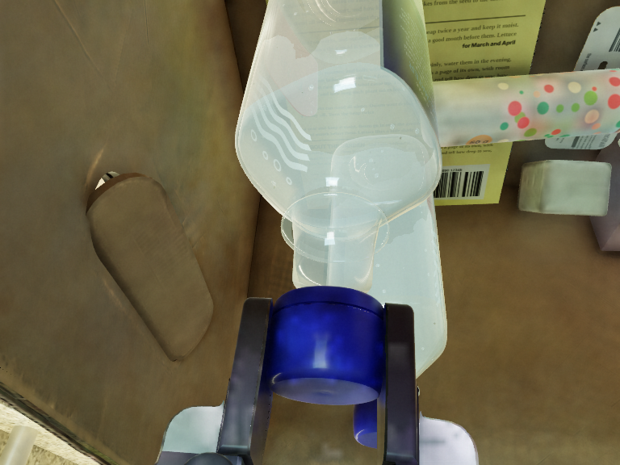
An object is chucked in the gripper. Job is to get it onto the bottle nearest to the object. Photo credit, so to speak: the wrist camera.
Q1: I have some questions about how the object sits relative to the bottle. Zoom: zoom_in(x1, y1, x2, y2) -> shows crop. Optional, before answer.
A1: zoom_in(160, 170, 440, 450)
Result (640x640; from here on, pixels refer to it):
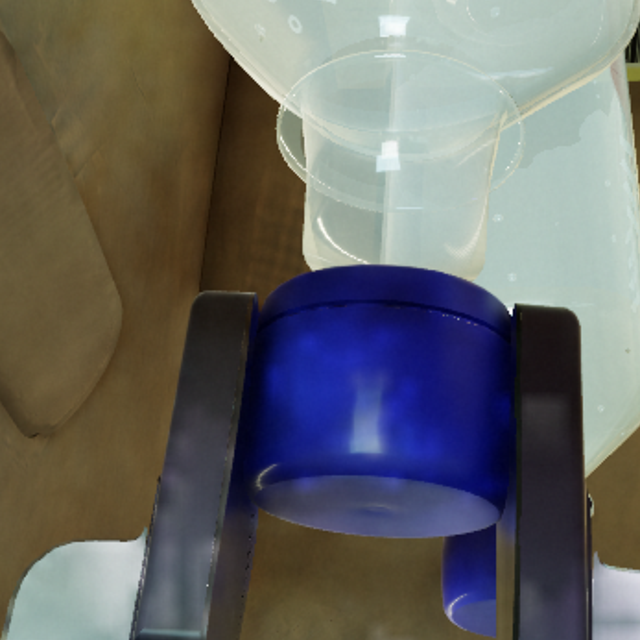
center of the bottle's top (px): (393,255)
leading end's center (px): (387,314)
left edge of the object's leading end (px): (261,307)
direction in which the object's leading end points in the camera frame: [0.07, -0.86, 0.51]
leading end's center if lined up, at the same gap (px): (388,341)
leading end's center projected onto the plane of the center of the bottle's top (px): (392,227)
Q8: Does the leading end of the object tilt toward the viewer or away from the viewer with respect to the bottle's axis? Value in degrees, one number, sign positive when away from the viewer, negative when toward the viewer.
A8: -8
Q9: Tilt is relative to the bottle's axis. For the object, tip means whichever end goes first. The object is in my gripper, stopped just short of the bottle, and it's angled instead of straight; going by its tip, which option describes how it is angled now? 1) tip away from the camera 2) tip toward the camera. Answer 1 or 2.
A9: 2
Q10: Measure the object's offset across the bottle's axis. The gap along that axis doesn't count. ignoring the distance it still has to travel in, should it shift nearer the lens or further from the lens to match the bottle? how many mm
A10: further from the lens, 5.9 mm
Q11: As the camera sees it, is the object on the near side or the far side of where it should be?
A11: the near side
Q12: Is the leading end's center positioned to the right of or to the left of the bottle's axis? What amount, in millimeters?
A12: 0.3 mm left
